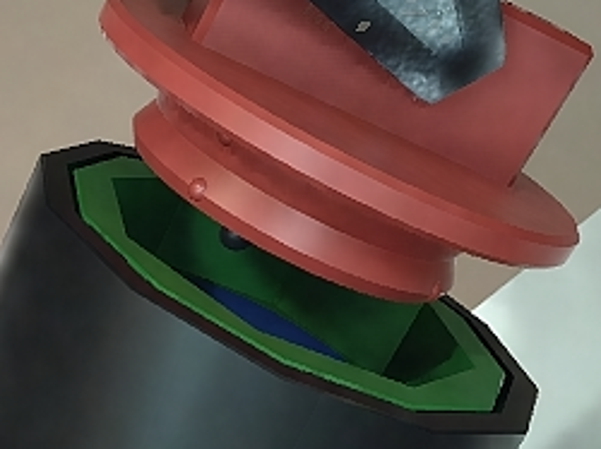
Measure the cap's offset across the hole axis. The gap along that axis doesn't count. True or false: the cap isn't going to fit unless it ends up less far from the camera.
True
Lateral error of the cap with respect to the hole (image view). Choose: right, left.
Left
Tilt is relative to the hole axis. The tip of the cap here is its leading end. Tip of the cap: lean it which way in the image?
Right
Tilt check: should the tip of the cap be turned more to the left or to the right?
right
